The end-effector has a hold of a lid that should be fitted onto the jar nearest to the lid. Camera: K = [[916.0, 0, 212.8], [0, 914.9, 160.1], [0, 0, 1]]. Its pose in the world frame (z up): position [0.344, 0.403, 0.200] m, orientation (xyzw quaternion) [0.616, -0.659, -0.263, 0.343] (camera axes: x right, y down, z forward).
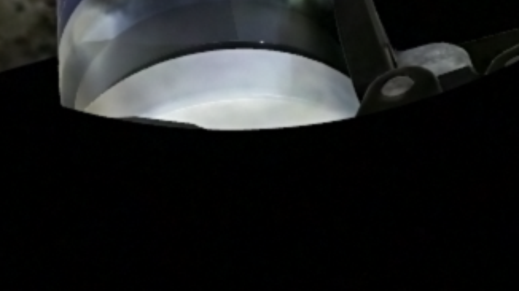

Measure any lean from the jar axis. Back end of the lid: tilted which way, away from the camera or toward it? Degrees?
Toward the camera, 3°
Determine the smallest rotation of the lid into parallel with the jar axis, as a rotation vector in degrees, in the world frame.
[1, -3, 0]
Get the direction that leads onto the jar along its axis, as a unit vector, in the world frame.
[0.00, 0.00, -1.00]
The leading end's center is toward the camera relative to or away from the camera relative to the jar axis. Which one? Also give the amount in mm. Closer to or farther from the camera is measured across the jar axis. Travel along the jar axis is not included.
away, 0.6 mm
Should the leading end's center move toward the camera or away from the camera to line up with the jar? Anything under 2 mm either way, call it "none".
none
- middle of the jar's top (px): (222, 147)
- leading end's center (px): (224, 173)
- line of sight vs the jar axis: 51°
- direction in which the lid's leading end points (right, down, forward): [-0.11, -0.73, 0.67]
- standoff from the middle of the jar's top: 6.3 mm
